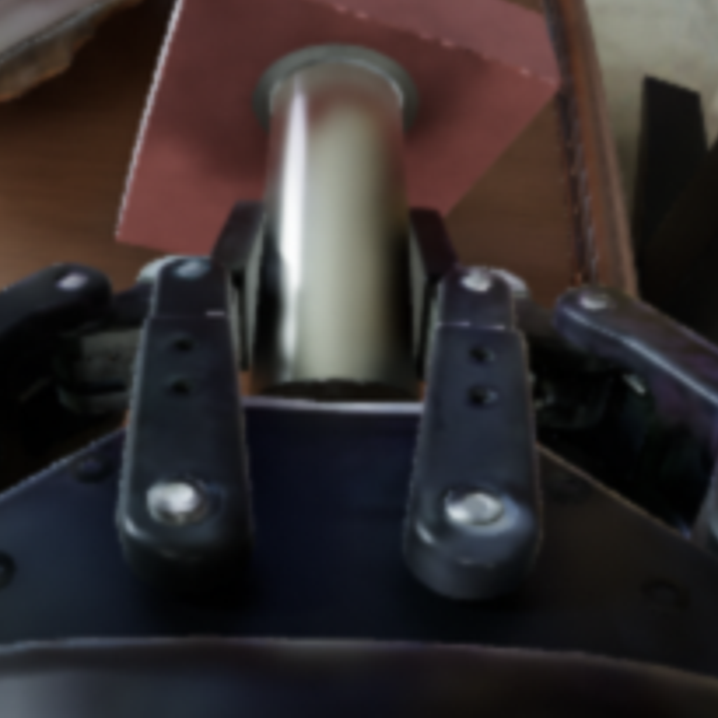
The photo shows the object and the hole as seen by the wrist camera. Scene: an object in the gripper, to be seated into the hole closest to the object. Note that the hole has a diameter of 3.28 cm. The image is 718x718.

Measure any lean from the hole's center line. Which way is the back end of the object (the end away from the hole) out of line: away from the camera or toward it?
Toward it

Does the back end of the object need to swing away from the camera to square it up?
Yes
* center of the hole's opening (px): x=335, y=106
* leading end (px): x=336, y=111
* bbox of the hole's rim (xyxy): [269, 57, 401, 148]
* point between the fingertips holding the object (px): x=336, y=243
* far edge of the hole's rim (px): x=335, y=149
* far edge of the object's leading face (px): x=336, y=154
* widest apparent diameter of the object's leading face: 128 px
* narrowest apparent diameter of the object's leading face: 92 px
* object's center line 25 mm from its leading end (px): x=336, y=190
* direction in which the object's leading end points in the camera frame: [-0.01, -0.80, 0.60]
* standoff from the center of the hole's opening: 1.8 mm
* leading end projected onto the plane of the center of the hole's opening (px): x=336, y=105
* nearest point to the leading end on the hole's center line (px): x=335, y=111
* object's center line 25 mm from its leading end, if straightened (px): x=337, y=192
